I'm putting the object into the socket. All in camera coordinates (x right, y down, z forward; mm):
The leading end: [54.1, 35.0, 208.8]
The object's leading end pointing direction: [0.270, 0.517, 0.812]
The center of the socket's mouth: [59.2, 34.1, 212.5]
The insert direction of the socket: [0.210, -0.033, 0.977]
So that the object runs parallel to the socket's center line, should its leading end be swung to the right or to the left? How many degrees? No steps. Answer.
6 deg left
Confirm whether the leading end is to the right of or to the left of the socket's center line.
Left
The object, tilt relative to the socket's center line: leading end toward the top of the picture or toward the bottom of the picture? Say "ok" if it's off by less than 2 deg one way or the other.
Down
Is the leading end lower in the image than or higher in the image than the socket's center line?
Lower
